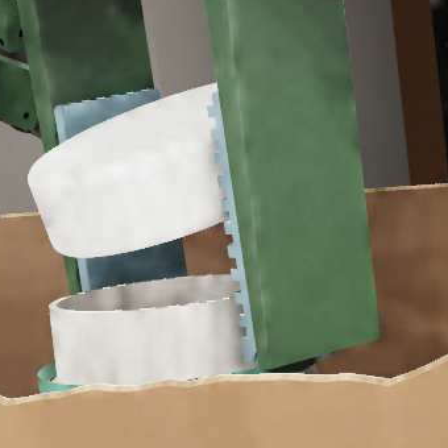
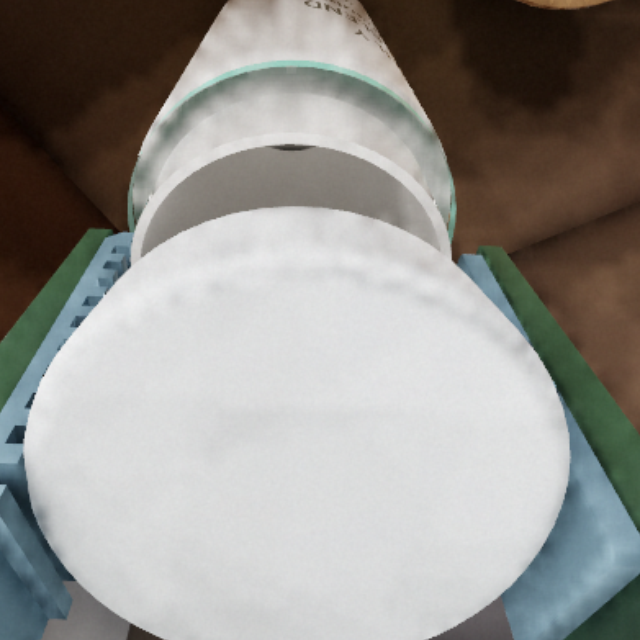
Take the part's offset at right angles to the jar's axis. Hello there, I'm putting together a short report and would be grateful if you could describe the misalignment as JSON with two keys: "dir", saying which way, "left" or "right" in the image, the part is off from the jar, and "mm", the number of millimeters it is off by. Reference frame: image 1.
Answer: {"dir": "right", "mm": 5}
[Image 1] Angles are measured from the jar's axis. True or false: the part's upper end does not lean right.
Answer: true
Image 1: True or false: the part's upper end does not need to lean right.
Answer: false
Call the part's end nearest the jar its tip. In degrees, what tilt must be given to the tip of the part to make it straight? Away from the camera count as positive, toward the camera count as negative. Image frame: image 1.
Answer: -9°
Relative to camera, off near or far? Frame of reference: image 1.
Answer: Far
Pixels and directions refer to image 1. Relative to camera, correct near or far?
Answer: Near
